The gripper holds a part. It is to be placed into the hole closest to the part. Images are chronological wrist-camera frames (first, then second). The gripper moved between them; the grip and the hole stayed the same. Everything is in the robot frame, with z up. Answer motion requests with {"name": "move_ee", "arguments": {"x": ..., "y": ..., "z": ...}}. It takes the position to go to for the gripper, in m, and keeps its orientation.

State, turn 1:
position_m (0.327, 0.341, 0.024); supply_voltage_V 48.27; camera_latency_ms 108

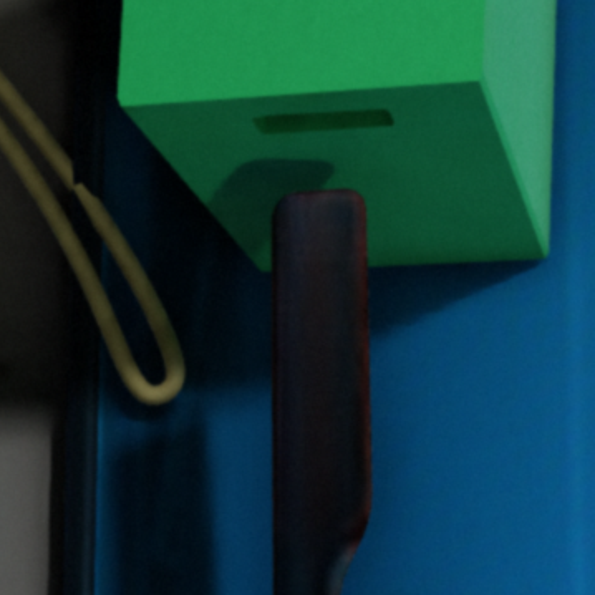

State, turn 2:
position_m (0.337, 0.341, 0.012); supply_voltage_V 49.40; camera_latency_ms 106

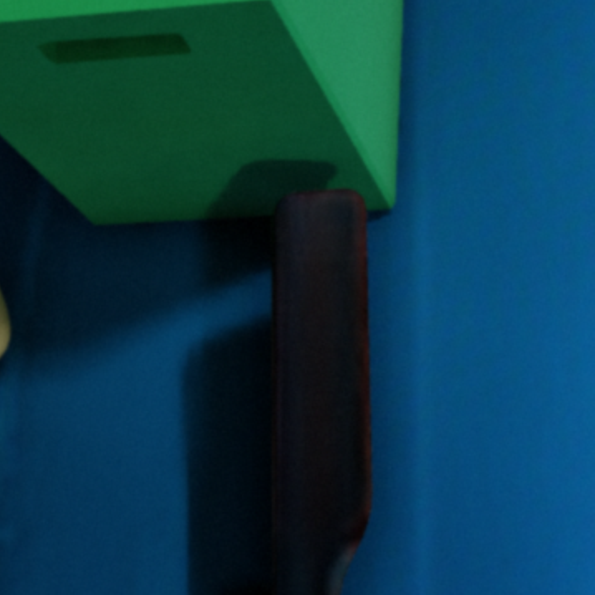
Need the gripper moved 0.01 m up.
{"name": "move_ee", "arguments": {"x": 0.337, "y": 0.341, "z": 0.022}}

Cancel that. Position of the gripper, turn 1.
(0.327, 0.341, 0.024)
